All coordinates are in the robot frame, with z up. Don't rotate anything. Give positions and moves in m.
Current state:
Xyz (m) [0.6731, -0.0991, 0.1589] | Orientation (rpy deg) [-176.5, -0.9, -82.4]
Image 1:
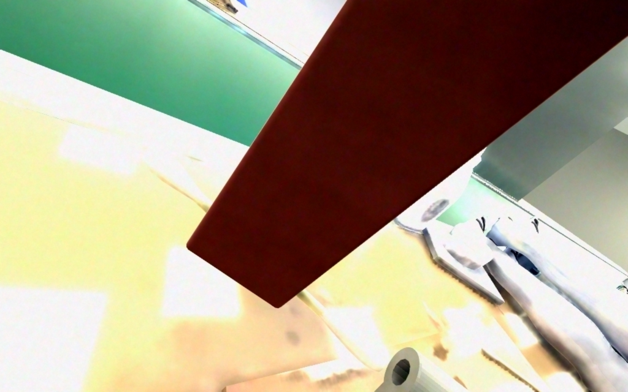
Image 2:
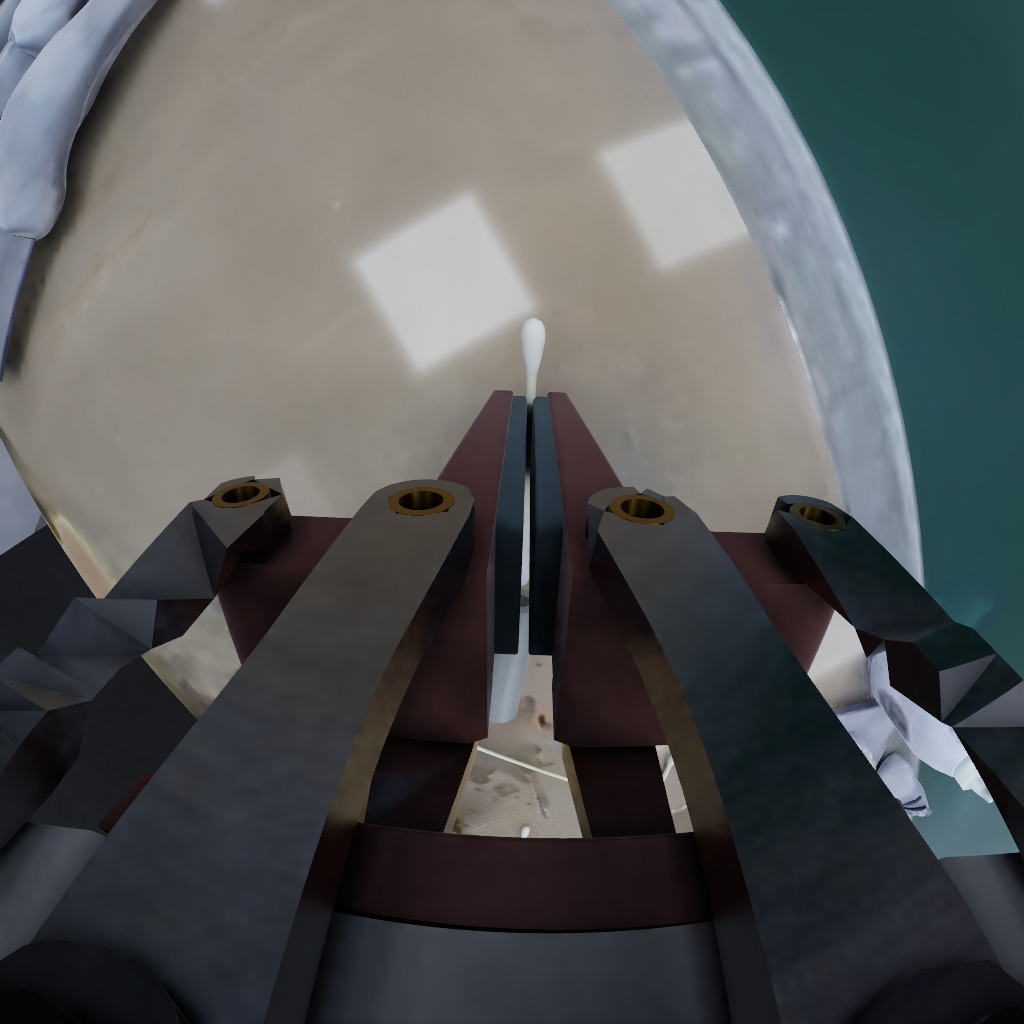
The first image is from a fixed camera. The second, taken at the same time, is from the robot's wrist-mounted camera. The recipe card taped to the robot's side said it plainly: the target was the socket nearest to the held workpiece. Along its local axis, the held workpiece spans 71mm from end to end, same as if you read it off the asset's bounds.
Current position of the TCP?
[0.6731, -0.0991, 0.1589]
